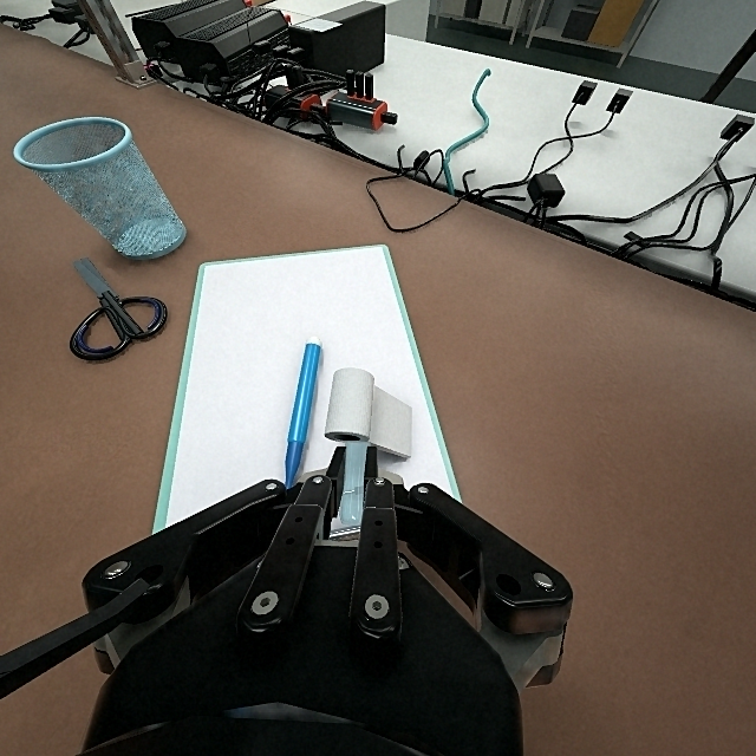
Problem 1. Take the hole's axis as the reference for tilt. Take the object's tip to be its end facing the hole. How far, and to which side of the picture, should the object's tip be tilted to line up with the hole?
2° to the right

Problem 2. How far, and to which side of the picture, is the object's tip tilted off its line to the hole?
2° to the left

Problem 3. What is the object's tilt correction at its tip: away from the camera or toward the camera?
The tip needs 8° away from the camera.

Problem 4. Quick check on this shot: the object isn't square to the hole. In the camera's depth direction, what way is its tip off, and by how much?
Toward the camera, 8°

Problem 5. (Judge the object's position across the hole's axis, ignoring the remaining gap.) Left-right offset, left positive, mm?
-7.3 mm
